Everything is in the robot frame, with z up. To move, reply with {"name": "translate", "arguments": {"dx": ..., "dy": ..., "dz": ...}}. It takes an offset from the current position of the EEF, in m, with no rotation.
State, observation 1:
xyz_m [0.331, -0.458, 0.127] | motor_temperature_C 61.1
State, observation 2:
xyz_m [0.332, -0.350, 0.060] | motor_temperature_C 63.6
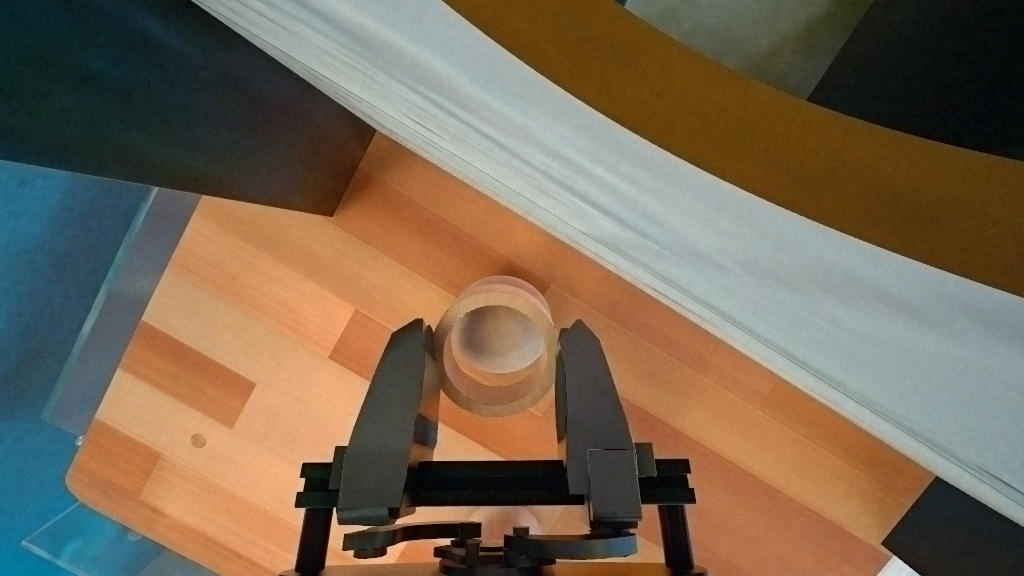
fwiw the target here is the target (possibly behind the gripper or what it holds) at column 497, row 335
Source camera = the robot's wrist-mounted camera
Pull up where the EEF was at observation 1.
[0.331, -0.458, 0.127]
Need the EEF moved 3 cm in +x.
{"name": "translate", "arguments": {"dx": 0.030, "dy": 0.000, "dz": 0.000}}
